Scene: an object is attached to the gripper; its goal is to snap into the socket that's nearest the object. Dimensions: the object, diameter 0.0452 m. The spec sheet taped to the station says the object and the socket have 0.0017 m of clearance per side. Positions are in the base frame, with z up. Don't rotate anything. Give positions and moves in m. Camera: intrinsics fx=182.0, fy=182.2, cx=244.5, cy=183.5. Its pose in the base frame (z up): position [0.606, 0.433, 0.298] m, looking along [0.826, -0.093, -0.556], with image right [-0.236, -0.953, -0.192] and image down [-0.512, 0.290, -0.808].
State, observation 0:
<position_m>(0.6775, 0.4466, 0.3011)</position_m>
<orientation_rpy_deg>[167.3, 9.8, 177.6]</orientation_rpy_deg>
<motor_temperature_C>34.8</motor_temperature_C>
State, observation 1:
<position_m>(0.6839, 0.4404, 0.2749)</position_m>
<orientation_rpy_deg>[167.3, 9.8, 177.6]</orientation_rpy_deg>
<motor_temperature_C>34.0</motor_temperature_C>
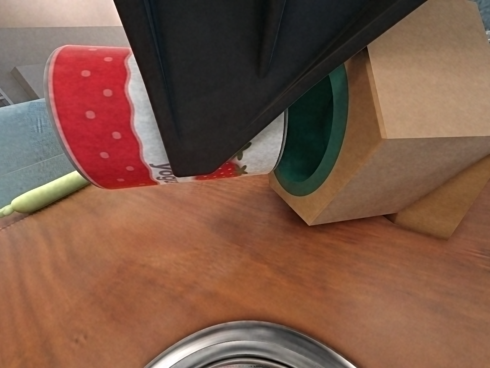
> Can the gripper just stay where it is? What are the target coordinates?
(0.6839, 0.4404, 0.2749)
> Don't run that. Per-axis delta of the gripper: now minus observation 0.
(0.0064, -0.0062, -0.0262)
